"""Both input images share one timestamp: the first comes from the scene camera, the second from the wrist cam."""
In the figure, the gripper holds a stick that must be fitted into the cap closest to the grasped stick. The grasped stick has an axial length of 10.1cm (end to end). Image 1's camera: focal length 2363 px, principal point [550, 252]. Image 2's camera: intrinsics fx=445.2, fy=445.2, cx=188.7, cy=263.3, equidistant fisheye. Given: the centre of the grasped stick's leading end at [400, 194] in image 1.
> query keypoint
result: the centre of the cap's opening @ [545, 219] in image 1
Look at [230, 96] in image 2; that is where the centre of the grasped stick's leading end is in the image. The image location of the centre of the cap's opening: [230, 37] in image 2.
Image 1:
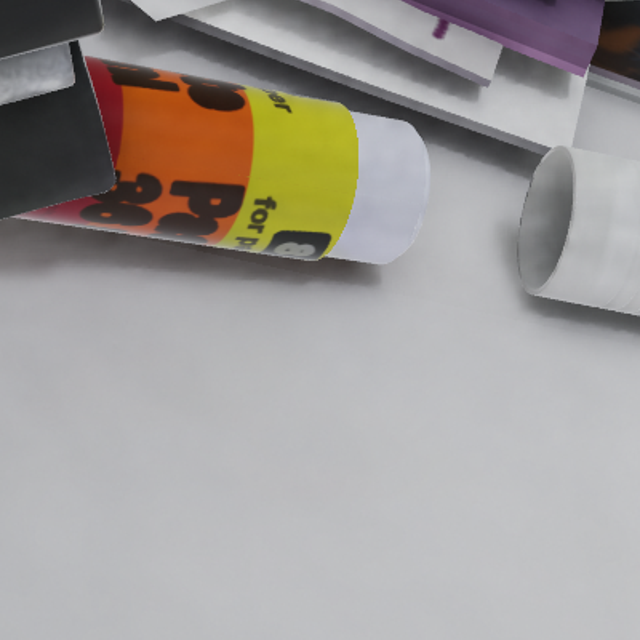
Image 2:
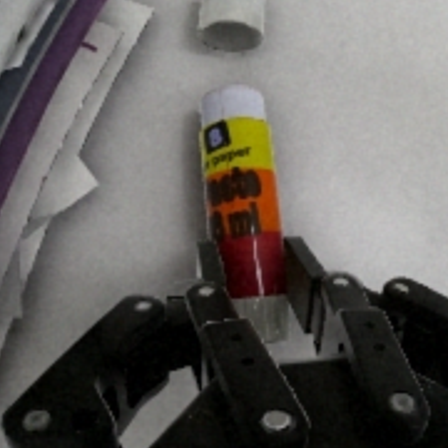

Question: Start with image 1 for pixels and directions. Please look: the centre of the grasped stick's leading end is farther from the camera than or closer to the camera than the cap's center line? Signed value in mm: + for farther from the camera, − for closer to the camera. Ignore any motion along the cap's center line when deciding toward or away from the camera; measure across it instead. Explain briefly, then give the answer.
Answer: Image 1: leading end at [400, 194], cap at [545, 219]
Image 2: leading end at [230, 96], cap at [230, 37]
Let g be the gap along the axis, d the offset away from image 1's camera, and s the offset downward in image 1
s ≈ 0.6 mm
In image 1 it looks 27.1 mm out along the axis: 0.94 g + 0.34 d = 27.1
In image 2 it looks 2.0 mm across the axis (right is positive): -0.9 d + 0.43 s = 2.0
Solving: g = 29.5 mm, d = -1.9 mm
Answer: -1.9
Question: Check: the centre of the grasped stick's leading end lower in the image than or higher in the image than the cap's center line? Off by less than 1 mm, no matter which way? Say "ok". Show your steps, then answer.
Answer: Leading end at [400, 194], cap at [545, 219]
Gap along the axis ≈ 29.5 mm
Pushed straight in, it lands at [548, 223]
Its miss has a component of 3.4 px down in the image
Scale that way ≈ 5.28 px/mm
Offset = 3.4 / 5.28 = 0.6 mm
Answer: ok
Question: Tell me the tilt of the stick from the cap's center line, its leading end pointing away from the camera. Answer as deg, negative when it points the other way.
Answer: +10
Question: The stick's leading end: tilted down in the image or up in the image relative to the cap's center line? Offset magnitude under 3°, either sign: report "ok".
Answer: ok
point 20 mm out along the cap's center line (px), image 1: [446, 199]
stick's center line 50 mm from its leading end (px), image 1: [146, 152]
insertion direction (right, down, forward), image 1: [0.92, 0.18, 0.34]
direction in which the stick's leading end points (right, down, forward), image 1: [0.85, 0.13, 0.50]
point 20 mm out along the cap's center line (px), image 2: [227, 76]
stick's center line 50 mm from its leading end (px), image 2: [243, 211]
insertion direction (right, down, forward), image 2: [0.09, -1.00, 0.01]
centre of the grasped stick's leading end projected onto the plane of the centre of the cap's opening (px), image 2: [235, 37]
